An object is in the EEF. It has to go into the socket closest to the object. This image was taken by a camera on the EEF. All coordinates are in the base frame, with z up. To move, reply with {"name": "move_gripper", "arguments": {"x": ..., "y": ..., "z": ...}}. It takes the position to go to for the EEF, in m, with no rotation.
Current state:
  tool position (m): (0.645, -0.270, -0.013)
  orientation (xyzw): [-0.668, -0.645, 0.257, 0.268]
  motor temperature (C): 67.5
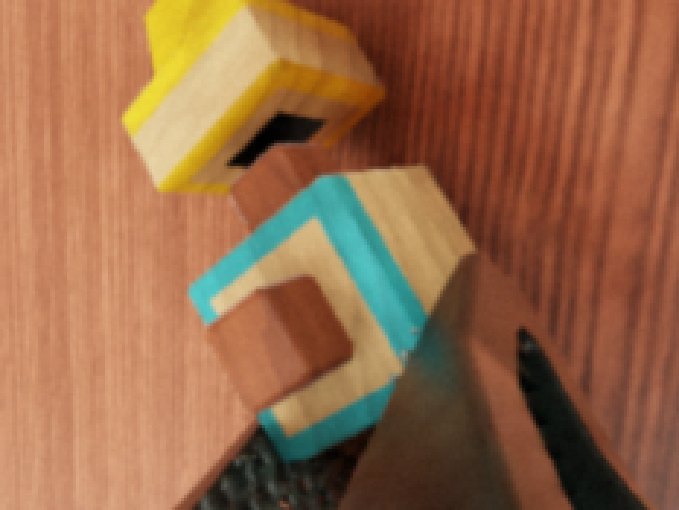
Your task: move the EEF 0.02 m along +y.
{"name": "move_gripper", "arguments": {"x": 0.645, "y": -0.250, "z": -0.013}}
